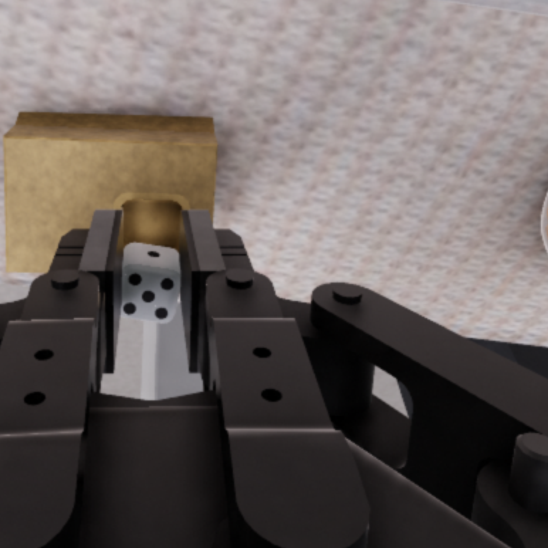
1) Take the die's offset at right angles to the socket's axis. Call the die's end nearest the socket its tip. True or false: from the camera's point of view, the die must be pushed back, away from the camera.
False
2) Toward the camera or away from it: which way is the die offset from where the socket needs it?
Away
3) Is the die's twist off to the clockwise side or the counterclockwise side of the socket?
clockwise
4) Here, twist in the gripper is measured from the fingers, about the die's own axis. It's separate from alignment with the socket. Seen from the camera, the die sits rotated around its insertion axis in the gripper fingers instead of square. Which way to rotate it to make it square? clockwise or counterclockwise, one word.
counterclockwise
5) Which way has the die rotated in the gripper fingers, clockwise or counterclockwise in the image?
Clockwise
